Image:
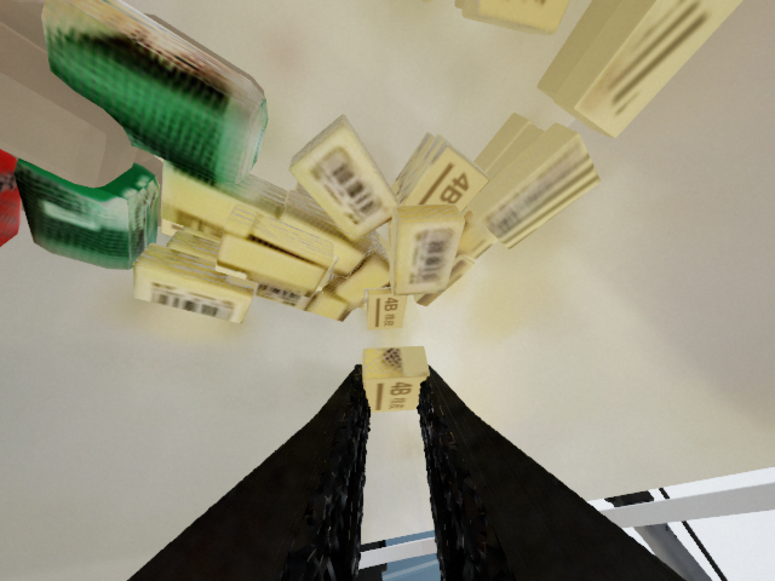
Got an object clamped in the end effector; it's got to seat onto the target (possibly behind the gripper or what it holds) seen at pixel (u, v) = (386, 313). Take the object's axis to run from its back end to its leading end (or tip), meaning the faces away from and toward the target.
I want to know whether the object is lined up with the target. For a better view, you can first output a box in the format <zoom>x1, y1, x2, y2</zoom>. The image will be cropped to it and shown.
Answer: <zoom>300, 230, 490, 420</zoom>
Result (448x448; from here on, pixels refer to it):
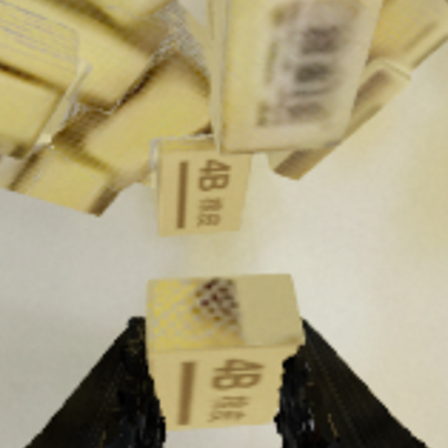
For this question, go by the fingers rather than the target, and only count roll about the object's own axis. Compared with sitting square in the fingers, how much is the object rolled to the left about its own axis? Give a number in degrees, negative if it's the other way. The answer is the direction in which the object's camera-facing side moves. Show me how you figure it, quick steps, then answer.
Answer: Across its leading end, its midline runs from (147, 328) to (276, 321)
Square in the fingers, that would run from (147, 331) to (277, 318)
So it's rolled about 5° to the right
So: -5
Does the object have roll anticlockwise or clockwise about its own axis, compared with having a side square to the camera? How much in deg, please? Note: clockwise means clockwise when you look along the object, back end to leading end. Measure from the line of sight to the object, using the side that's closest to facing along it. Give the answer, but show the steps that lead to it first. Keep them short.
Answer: Across its leading end, its midline runs from (147, 328) to (276, 321)
Square to the camera, that would run from (147, 331) to (277, 318)
So it's rolled about 6° clockwise
So: 6 degrees clockwise
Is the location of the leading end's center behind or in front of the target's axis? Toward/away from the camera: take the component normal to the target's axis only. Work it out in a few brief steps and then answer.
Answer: Leading end at (212, 324), target at (203, 195)
Gap along the axis ≈ 29.6 mm
Pushed straight on, it lands at (191, 184)
Its miss has a component of 13.0 px toward the viewer
Scale that way ≈ 3.16 px/mm
Offset = 13.0 / 3.16 = 4.1 mm
So: in front
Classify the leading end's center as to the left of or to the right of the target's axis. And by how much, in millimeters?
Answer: 2.1 mm left
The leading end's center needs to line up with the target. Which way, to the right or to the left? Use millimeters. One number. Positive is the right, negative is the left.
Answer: 2.1
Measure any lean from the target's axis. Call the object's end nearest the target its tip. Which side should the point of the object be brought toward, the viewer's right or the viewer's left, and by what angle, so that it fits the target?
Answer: The viewer's left, 3°
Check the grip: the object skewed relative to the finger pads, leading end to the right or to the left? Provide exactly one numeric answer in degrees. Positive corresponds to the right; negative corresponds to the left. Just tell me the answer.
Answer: -4
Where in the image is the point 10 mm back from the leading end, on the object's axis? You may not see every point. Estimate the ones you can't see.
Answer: (218, 387)
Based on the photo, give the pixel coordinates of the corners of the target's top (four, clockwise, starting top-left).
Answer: (157, 151), (256, 145), (241, 232), (157, 239)
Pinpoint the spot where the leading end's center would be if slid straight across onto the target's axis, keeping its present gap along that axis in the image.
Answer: (227, 333)
